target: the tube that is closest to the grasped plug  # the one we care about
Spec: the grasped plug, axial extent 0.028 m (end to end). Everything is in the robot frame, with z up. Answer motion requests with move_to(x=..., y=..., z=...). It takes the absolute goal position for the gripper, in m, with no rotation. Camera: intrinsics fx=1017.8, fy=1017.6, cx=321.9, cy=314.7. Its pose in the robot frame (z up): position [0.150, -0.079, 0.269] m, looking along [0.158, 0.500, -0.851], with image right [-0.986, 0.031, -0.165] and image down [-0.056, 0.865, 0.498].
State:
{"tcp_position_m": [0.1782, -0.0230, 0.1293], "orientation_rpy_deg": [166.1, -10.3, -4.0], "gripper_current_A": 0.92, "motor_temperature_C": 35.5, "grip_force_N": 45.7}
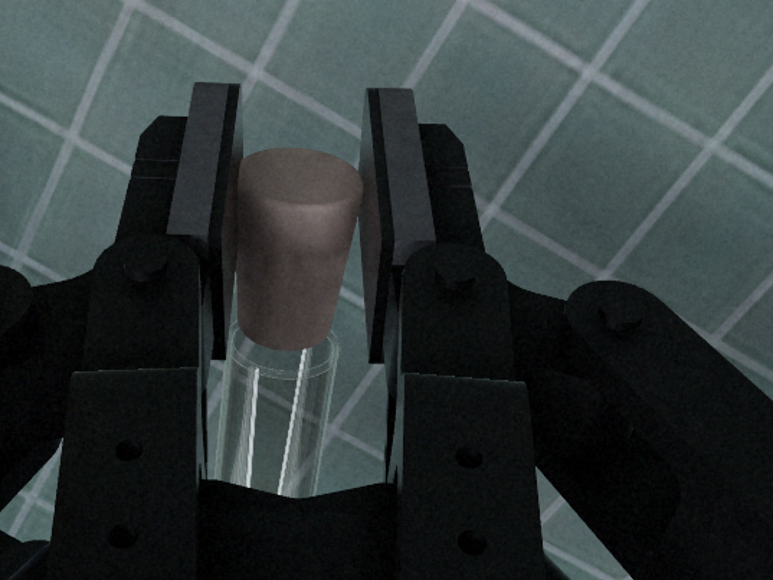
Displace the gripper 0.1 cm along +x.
move_to(x=0.1792, y=-0.0230, z=0.1293)
